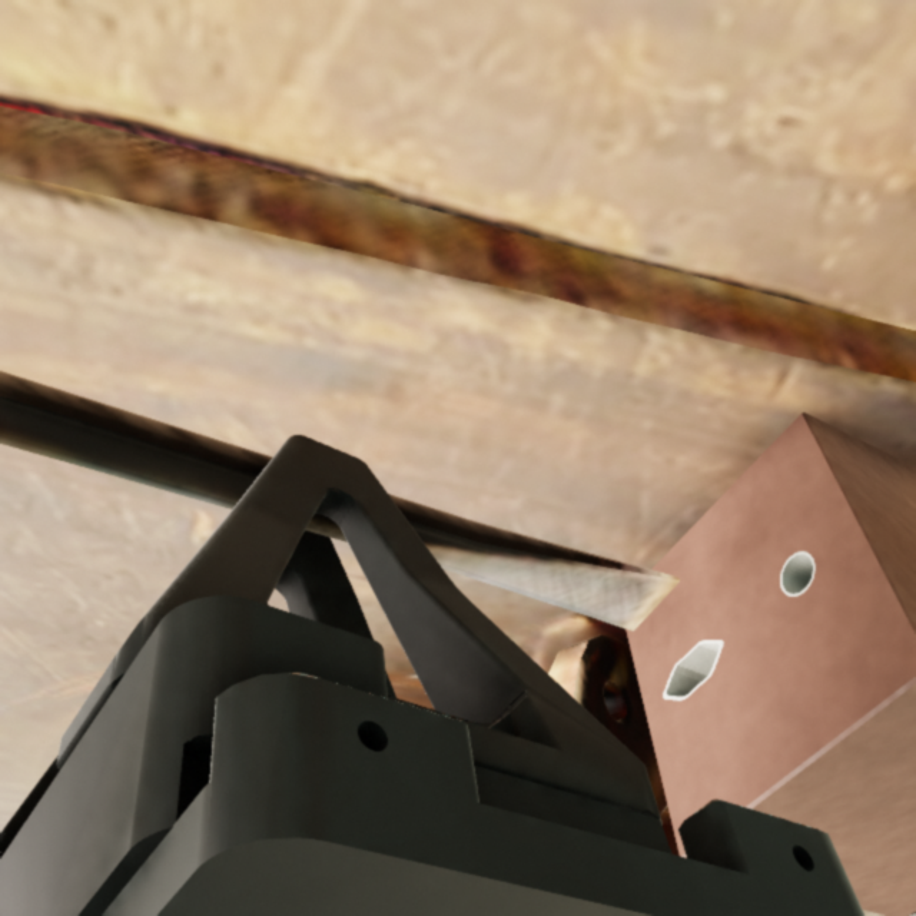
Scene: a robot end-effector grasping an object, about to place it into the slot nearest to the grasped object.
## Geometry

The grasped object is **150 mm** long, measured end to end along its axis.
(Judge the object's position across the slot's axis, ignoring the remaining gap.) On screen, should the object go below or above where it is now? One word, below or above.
below
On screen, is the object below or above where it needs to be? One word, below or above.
above
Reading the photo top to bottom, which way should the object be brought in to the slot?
Toward the bottom
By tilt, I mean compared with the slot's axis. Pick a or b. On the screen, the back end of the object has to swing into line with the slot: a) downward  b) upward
b
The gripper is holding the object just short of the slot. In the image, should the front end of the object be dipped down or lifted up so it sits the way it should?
down
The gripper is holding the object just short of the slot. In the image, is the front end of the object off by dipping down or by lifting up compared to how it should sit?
up
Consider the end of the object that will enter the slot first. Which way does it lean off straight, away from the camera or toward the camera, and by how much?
Away from the camera, 7°
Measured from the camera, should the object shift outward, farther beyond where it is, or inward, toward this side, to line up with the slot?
Outward
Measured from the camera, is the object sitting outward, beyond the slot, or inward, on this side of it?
Inward
